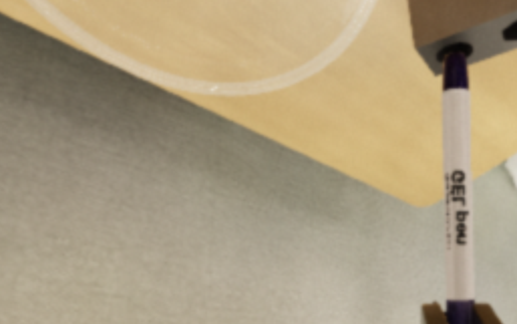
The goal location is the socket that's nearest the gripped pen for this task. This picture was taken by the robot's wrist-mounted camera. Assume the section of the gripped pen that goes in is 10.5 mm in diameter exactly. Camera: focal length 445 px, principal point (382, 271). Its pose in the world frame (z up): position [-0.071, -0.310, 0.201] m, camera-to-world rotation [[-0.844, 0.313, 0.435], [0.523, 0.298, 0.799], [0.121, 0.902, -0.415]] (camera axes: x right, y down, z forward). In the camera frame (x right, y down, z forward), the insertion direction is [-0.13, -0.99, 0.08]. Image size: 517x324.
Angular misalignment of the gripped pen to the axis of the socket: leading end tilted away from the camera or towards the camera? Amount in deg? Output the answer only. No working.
towards, 5 degrees

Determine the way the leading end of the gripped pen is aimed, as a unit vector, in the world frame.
[-0.31, -0.34, -0.89]

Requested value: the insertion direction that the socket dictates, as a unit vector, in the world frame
[-0.17, -0.30, -0.94]

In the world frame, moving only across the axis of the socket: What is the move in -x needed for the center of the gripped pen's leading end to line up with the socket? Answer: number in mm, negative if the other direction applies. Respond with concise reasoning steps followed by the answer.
Move right ≈ -0.1 mm, along [-0.96, 0.28, 0.08]
Move away from the camera ≈ 4.3 mm, along [0.24, 0.91, -0.34]
x: -0.1 × -0.96 + 4.3 × 0.24 = 1.1 mm
Final answer: -1.1

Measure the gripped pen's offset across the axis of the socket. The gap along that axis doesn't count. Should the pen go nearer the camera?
No

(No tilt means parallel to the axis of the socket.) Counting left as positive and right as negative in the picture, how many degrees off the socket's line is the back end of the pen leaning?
7°

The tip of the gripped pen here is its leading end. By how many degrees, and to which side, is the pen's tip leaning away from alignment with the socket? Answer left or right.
7 degrees, right

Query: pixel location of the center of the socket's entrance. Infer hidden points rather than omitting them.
(454, 53)

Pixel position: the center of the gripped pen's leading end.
(454, 53)

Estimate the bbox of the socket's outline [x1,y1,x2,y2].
[436, 42, 473, 63]

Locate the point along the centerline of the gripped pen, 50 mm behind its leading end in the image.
(457, 190)

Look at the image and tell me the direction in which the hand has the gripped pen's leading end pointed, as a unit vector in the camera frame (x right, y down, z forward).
[-0.02, -1.00, -0.04]

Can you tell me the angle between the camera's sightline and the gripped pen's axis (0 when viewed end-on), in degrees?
67 degrees

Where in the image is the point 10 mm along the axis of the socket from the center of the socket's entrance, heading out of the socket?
(458, 78)

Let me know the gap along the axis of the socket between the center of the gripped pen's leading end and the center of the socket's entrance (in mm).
2.4 mm

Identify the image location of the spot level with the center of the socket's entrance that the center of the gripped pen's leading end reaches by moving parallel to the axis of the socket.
(454, 47)

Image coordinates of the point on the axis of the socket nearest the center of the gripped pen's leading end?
(455, 59)
